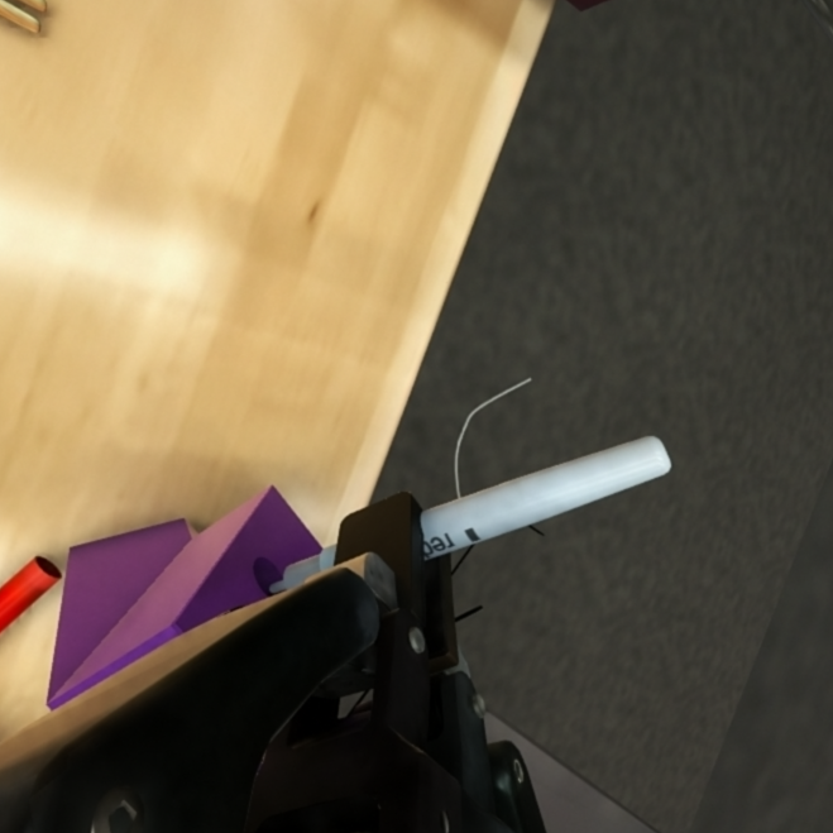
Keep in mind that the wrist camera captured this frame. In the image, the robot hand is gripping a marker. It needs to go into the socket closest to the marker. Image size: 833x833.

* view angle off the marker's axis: 50°

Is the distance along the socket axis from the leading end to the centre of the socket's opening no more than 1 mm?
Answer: yes
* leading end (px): (270, 589)
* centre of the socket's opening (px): (269, 578)
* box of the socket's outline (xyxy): [253, 557, 284, 600]
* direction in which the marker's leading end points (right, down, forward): [-0.83, 0.38, 0.40]

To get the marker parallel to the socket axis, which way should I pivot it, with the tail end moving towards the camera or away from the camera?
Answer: away

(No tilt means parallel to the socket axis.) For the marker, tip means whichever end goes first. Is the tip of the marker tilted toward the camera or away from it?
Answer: away
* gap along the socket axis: 0.2 mm

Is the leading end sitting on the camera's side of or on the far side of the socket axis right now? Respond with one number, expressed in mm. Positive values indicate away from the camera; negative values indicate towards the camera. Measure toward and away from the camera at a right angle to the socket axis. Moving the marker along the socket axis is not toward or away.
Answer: -2.9

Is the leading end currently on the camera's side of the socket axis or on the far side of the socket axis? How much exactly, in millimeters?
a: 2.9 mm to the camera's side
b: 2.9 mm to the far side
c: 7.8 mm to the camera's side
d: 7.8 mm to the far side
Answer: a
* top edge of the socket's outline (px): (257, 557)
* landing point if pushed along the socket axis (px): (270, 589)
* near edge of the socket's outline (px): (258, 585)
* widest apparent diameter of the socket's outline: 48 px
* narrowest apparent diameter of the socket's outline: 25 px

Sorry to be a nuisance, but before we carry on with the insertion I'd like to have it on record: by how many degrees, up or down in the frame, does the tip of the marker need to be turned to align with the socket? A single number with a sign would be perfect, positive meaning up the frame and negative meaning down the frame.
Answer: -10°
